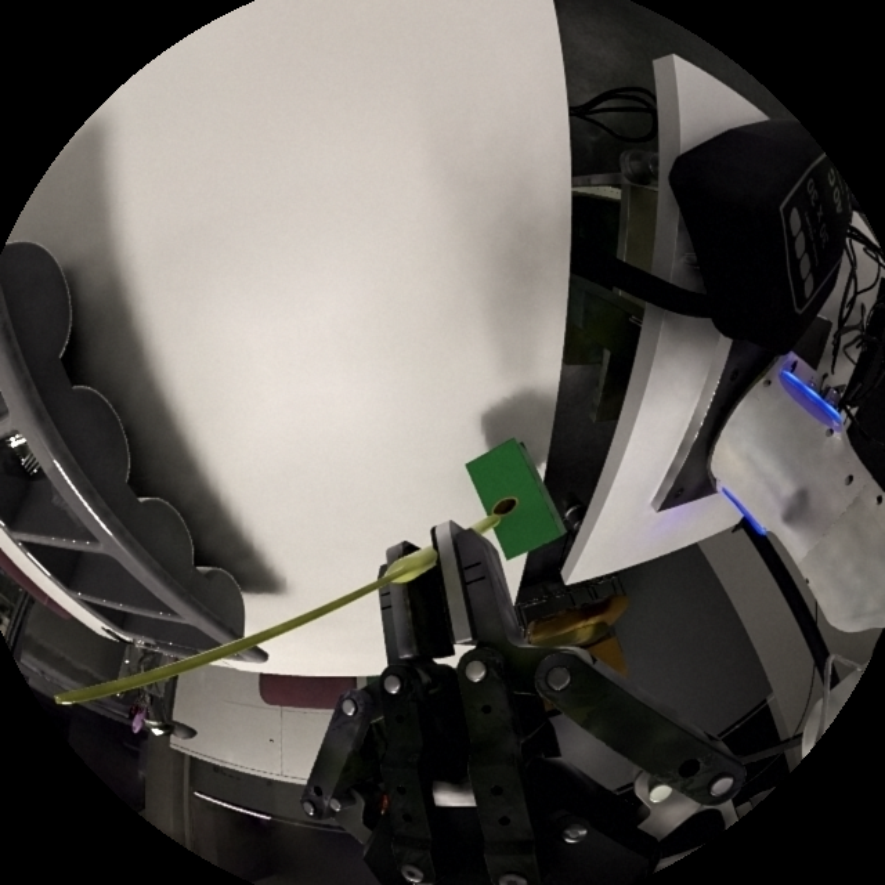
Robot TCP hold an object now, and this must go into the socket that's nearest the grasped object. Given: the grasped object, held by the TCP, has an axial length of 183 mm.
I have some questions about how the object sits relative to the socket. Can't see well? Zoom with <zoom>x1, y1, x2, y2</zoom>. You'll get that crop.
<zoom>410, 440, 550, 580</zoom>
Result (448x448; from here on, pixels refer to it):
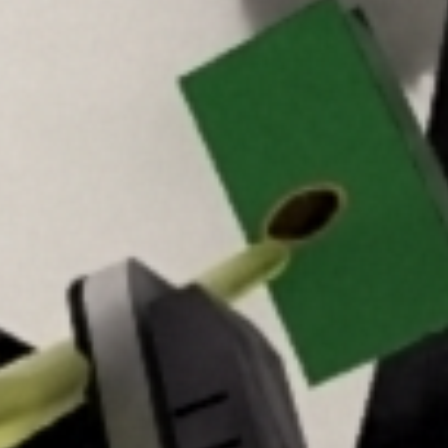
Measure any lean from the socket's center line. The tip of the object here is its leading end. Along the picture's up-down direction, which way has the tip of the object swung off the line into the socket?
Upward
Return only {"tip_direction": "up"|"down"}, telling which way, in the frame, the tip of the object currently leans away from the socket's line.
{"tip_direction": "up"}
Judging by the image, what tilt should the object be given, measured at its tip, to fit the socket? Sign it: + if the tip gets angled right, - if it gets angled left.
3°
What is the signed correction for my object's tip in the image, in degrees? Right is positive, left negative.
3°
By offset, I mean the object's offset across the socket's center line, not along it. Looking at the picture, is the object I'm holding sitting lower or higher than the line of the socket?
lower
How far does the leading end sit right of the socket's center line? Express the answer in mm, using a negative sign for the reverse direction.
0.1
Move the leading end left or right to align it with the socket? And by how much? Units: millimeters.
0.1 mm left
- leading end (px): x=262, y=261
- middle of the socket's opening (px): x=303, y=215
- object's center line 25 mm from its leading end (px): x=225, y=283
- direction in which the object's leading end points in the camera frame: [0.37, 0.09, 0.92]
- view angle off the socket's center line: 14 degrees
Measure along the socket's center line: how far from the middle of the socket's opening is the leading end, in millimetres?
Unclear from nearly end-on: roughly 24 to 47 mm. A look from the side would settle it.
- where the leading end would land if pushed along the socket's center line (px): x=304, y=259
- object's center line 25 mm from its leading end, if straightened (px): x=216, y=262
